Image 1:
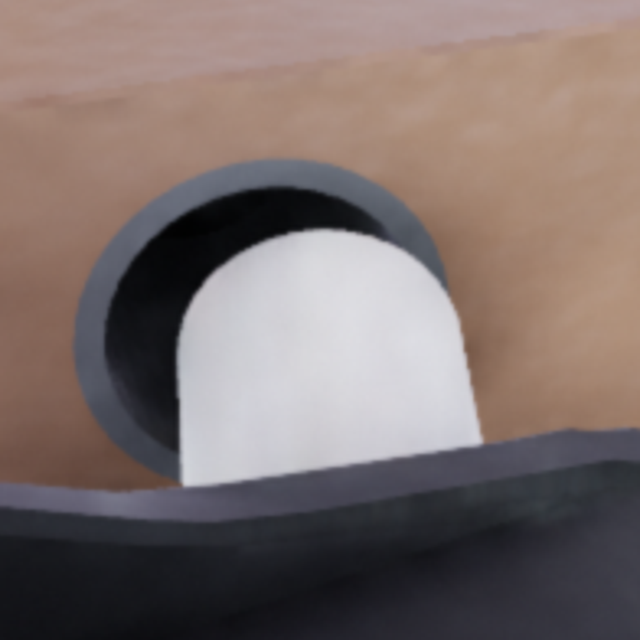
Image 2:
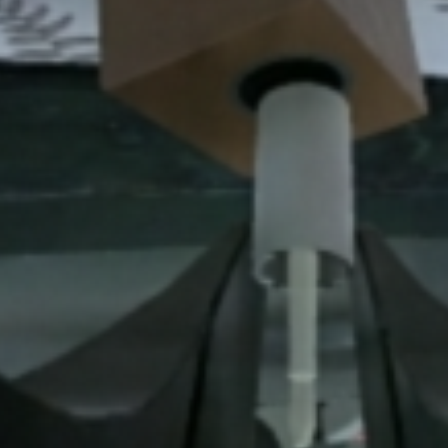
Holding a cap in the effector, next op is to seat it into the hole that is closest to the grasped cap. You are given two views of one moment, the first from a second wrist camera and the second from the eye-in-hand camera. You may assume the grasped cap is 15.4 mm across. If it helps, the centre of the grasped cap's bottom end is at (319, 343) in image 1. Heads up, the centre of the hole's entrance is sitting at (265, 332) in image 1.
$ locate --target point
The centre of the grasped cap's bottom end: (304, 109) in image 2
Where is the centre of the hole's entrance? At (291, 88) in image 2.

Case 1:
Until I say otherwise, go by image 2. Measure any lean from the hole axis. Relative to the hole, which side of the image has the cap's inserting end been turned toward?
Right
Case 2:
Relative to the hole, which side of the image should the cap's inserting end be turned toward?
Left
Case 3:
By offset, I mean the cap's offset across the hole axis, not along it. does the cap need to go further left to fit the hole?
yes
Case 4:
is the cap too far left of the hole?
no
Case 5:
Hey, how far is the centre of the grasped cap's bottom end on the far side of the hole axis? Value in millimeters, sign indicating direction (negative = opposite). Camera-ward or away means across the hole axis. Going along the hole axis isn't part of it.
1.9
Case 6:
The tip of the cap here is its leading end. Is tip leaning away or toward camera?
away
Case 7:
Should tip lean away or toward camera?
toward
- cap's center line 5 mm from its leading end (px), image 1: (325, 396)
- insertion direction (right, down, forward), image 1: [-0.29, -0.57, 0.77]
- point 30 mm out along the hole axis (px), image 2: (313, 254)
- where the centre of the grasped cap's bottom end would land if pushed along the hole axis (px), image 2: (301, 93)
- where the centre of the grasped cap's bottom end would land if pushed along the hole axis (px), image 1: (306, 315)
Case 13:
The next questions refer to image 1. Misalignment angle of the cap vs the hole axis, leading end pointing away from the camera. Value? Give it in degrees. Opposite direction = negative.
-0.3
